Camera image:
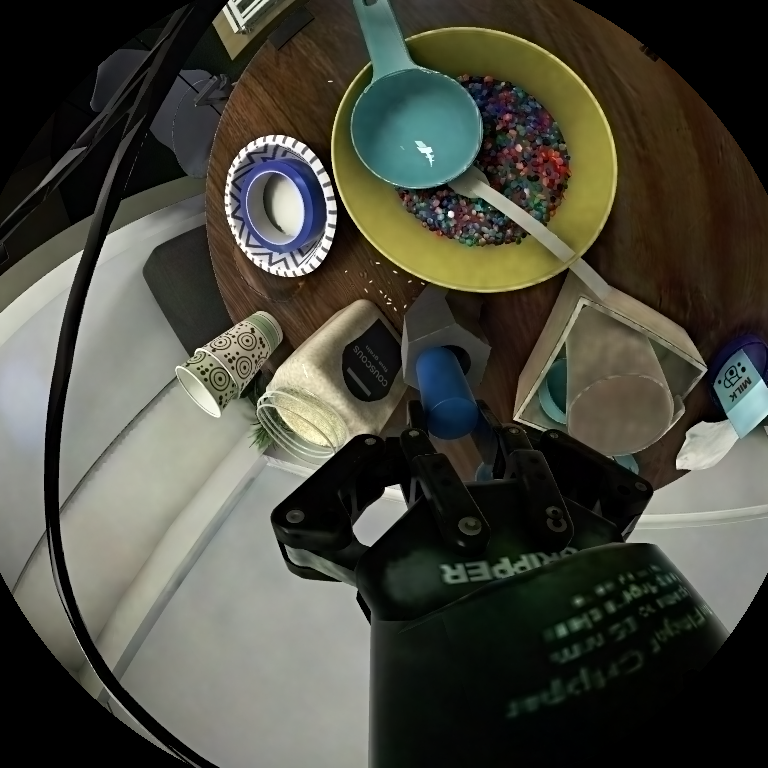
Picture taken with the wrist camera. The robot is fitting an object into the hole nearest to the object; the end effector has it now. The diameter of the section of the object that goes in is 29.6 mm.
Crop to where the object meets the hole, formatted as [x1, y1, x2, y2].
[370, 310, 510, 450]
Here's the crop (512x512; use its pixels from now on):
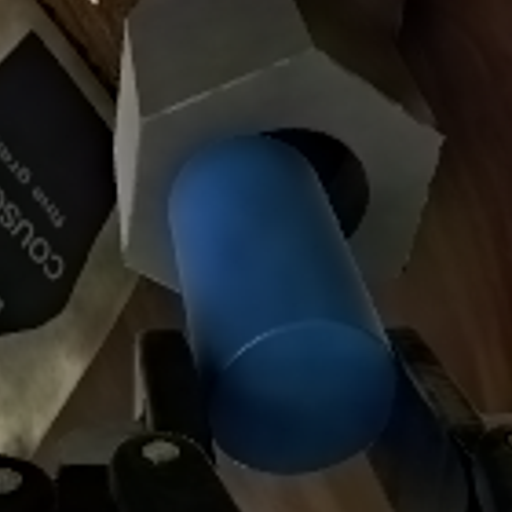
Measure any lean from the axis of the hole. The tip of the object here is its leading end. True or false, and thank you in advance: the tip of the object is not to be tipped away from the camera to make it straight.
True
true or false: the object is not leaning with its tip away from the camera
false
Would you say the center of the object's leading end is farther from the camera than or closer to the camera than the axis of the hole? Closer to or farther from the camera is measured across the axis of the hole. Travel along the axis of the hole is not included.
closer
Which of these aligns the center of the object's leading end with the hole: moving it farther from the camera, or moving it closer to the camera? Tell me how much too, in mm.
farther, 4.0 mm
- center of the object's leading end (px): (245, 203)
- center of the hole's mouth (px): (283, 203)
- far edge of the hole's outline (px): (299, 268)
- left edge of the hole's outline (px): (197, 226)
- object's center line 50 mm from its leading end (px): (293, 364)
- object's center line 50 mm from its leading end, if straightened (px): (289, 393)
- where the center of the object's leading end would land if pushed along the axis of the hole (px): (243, 197)
